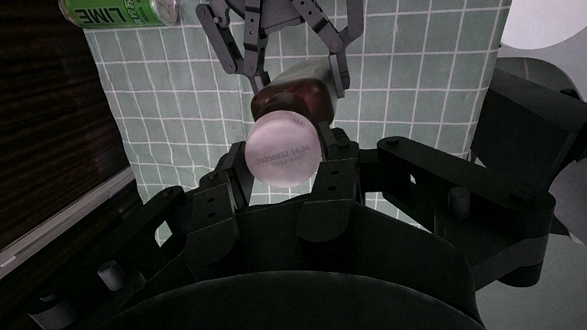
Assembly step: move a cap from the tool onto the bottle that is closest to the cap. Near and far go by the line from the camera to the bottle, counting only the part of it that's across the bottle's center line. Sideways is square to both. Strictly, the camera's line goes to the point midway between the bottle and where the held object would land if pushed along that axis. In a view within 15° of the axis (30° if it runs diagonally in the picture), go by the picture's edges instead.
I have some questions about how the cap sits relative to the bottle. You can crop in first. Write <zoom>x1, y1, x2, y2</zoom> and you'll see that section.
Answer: <zoom>230, 70, 370, 210</zoom>
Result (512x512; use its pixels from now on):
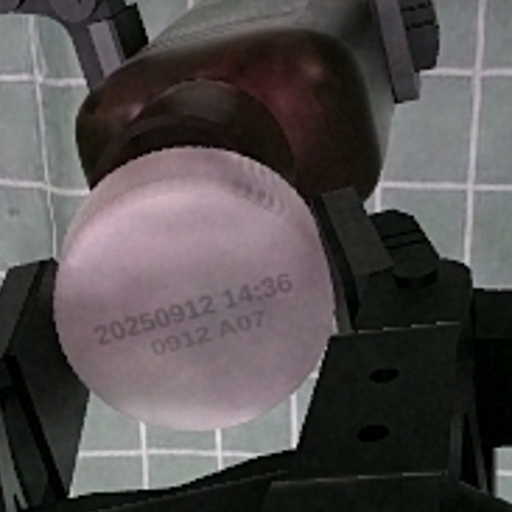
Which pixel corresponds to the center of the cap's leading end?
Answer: (193, 273)
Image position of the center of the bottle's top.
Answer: (183, 210)
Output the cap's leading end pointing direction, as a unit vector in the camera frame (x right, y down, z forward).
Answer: [-0.05, -0.49, 0.87]
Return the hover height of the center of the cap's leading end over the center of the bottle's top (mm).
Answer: 22
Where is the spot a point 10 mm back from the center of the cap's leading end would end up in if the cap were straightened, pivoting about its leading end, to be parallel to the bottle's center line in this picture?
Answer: (178, 300)
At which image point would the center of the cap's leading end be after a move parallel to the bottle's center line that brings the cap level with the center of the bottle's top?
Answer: (222, 222)
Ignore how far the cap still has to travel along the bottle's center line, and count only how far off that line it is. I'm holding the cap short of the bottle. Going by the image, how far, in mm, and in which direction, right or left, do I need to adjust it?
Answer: 7 mm, left
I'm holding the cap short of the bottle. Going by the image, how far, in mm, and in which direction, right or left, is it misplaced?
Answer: 7 mm, right
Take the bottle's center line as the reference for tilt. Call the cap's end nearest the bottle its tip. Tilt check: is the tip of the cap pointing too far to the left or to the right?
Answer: left
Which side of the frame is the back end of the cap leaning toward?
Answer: Right
